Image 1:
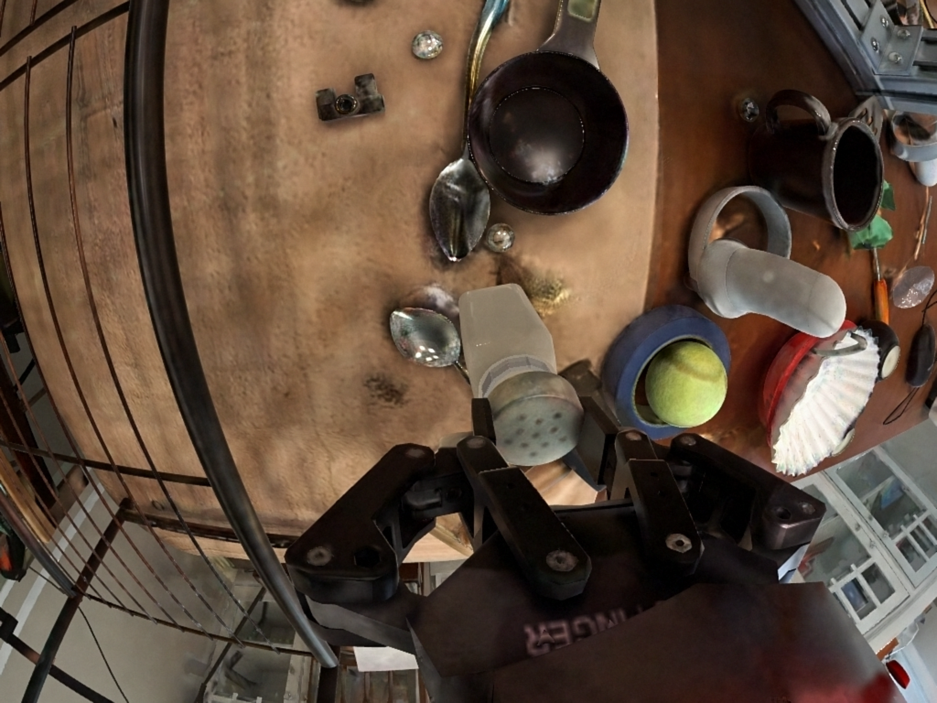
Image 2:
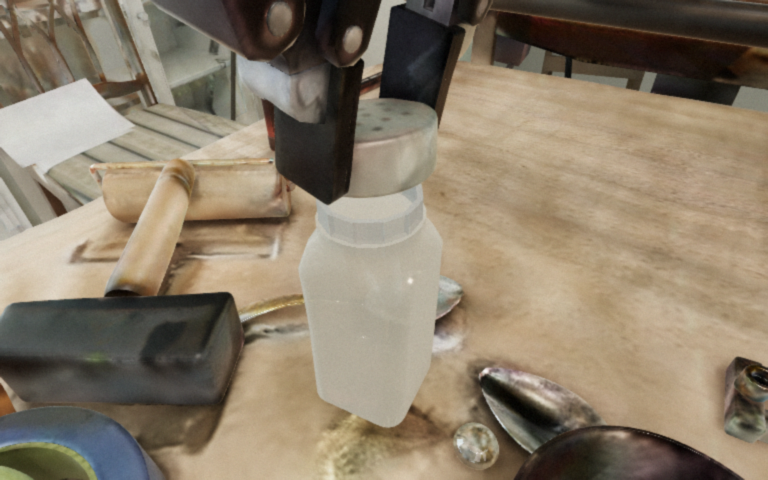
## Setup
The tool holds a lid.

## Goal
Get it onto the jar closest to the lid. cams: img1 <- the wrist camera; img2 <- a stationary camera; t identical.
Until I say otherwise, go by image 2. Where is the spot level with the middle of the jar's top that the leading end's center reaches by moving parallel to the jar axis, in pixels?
(373, 195)

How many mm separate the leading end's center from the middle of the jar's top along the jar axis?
10.3 mm

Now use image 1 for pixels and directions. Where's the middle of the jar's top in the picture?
(522, 400)

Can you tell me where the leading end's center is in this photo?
(530, 408)

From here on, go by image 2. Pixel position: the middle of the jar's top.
(369, 191)

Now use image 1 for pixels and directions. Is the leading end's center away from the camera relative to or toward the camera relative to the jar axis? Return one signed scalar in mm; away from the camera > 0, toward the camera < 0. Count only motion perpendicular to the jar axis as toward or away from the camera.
-1.8

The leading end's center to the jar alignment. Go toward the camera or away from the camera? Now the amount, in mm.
away, 1.8 mm

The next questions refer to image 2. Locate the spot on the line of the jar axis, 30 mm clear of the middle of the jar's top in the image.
(365, 101)

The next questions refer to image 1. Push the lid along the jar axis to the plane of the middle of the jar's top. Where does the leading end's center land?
(525, 395)

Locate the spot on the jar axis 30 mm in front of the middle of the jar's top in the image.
(536, 442)

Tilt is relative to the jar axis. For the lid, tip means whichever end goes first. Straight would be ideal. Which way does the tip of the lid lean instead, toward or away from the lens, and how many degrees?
Toward the lens, 4.4°

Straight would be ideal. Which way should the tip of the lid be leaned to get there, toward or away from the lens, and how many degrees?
Away from the lens, 4.4°

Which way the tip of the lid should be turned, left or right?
It should be turned to the left.

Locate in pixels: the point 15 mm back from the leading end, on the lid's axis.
(536, 432)

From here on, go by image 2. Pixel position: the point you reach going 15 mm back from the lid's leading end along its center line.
(367, 119)

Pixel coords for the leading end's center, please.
(371, 167)

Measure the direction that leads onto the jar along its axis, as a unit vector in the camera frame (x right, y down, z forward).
[0.02, 0.78, 0.62]

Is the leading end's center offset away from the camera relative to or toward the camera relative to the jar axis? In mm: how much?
toward, 2.5 mm
